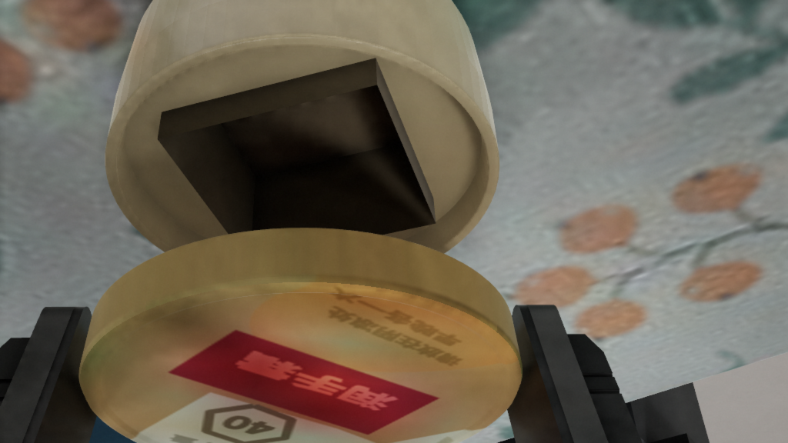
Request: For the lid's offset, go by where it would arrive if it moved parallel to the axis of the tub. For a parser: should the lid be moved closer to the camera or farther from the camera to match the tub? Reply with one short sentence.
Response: It should be moved closer to the camera.
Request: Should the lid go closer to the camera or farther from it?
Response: Closer
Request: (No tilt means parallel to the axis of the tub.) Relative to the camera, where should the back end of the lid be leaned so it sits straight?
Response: Toward the camera
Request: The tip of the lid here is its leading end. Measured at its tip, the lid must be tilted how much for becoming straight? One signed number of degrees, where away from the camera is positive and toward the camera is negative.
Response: +2°
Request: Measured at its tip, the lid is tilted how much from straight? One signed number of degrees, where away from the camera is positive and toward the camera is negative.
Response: -2°
